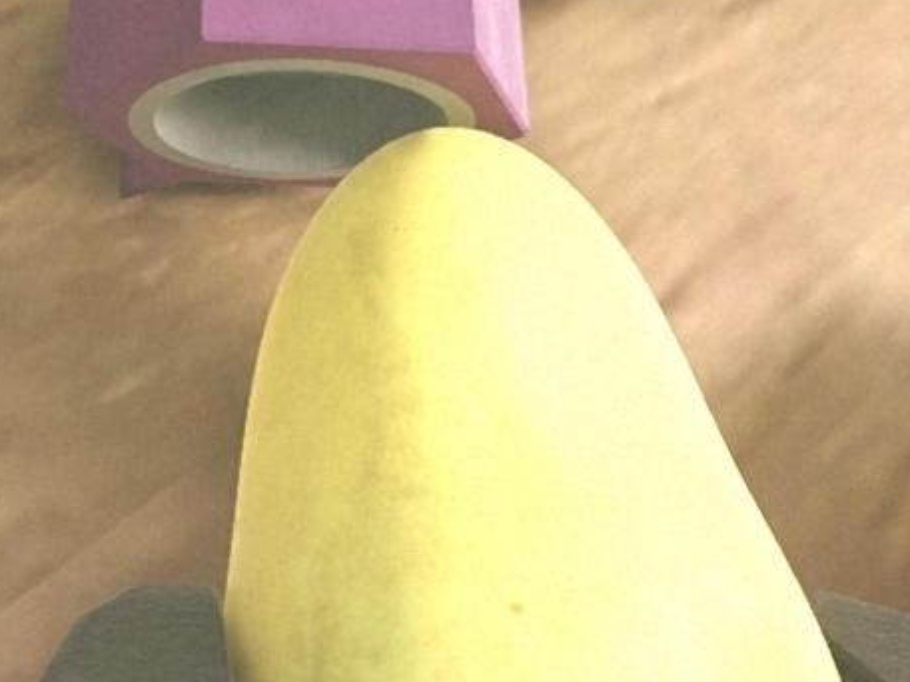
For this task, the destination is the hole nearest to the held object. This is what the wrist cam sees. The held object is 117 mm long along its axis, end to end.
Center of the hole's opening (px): x=298, y=126
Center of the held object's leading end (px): x=443, y=136
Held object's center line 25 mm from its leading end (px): x=458, y=341
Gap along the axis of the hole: 3 mm
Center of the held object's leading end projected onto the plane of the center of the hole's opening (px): x=442, y=116
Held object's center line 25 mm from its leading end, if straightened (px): x=455, y=344
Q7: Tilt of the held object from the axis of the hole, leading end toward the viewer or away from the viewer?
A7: Away
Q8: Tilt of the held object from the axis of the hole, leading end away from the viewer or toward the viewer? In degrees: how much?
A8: 3° away
